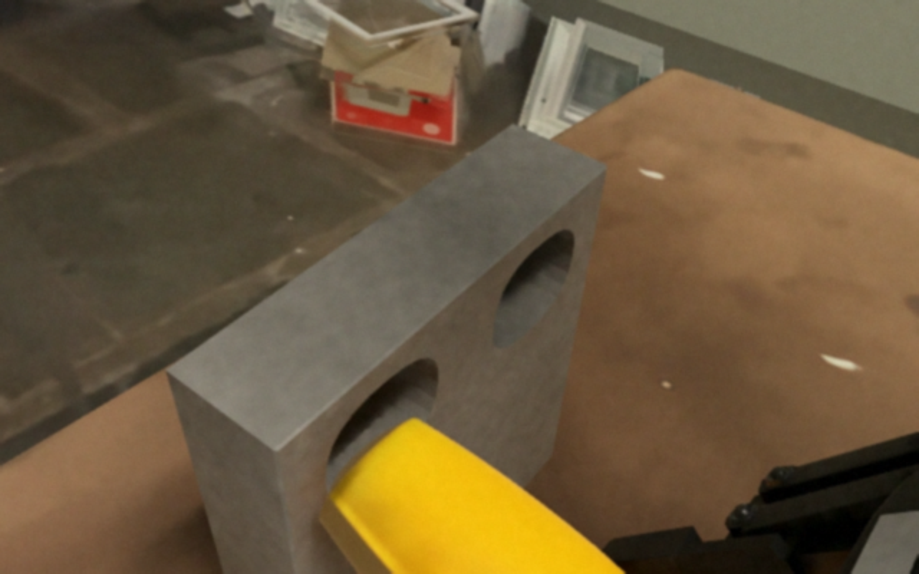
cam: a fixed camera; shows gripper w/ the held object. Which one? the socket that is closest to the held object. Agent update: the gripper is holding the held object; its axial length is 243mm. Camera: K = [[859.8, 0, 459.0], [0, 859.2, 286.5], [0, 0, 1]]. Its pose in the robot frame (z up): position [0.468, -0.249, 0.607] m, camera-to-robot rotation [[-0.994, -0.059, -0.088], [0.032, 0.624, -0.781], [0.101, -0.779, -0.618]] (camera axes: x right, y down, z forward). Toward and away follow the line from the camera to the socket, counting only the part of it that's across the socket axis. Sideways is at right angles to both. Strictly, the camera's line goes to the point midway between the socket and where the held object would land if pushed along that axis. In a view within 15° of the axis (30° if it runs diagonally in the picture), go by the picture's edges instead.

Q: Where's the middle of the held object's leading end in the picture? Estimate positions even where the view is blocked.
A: [358, 458]
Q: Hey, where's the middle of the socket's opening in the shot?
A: [385, 428]
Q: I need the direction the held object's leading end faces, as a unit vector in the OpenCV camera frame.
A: [-0.75, -0.61, 0.28]
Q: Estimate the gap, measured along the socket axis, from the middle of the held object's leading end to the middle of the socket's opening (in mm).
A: 2.6 mm
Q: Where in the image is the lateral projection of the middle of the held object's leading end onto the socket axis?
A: [395, 435]
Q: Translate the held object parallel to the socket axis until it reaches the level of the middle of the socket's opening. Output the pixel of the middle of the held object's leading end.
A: [347, 451]
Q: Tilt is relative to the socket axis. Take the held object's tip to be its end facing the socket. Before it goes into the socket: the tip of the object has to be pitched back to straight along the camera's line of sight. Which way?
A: Away from the lens
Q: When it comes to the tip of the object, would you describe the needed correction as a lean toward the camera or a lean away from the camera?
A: Away
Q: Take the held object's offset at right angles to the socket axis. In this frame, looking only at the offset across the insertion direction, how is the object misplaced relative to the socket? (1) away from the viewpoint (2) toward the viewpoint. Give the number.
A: 2
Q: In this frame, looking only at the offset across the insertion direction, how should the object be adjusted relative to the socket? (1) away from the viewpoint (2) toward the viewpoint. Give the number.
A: 1
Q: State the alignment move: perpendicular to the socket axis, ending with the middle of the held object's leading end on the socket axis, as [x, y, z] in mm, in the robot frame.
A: [-6.7, -8.3, -2.7]
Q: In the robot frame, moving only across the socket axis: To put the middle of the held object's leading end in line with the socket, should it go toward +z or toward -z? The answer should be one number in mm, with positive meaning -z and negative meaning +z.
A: 2.7
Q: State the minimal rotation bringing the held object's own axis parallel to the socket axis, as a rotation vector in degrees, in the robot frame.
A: [8, 10, 0]
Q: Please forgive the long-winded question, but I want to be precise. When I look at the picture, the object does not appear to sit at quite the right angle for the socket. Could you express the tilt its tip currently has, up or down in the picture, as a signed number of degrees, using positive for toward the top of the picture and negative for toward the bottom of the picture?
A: +7°
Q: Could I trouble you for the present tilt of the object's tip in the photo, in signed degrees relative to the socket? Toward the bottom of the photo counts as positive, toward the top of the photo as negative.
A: -7°
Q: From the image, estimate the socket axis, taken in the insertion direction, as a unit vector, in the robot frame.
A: [0.78, -0.63, 0.00]
